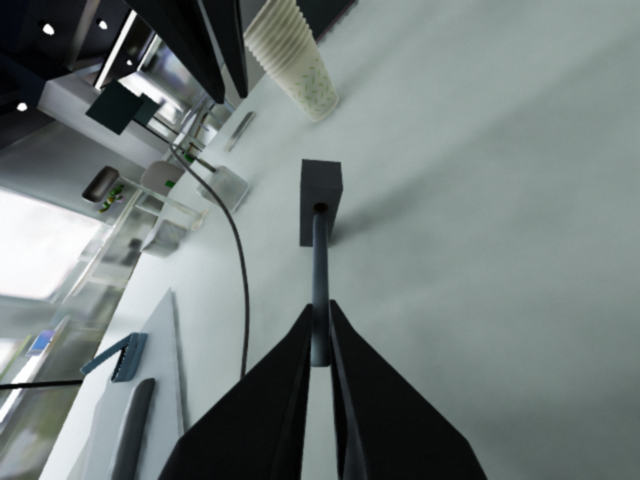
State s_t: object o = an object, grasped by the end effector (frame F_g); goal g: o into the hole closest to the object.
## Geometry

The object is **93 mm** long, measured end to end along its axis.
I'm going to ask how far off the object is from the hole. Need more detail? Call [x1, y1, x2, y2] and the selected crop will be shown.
[270, 170, 370, 270]
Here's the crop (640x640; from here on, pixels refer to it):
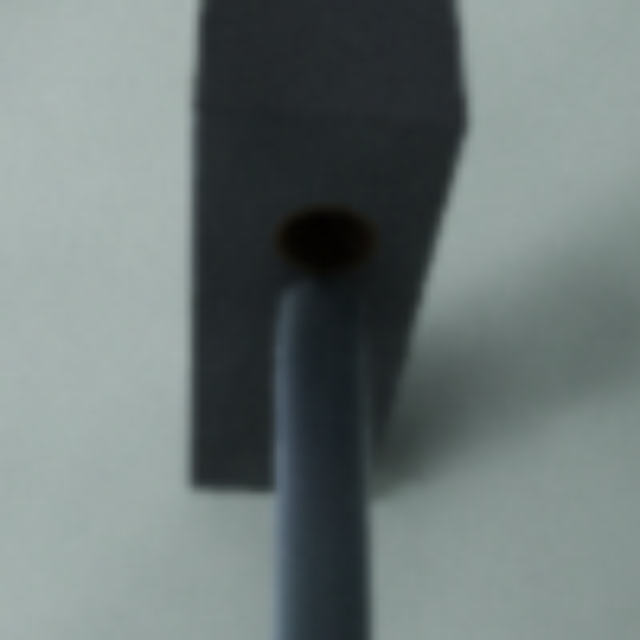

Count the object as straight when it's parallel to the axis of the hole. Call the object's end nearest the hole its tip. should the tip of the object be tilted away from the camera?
no

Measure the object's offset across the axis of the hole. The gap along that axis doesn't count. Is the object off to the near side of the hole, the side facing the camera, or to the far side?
far

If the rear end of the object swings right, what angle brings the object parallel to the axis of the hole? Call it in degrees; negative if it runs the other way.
0
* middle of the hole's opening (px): (325, 240)
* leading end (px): (321, 300)
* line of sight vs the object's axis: 49°
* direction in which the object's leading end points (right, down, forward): [0.00, -0.83, 0.56]
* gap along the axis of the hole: 1.7 mm
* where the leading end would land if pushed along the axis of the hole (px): (321, 288)
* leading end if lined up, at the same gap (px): (325, 252)
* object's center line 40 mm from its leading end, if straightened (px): (323, 621)
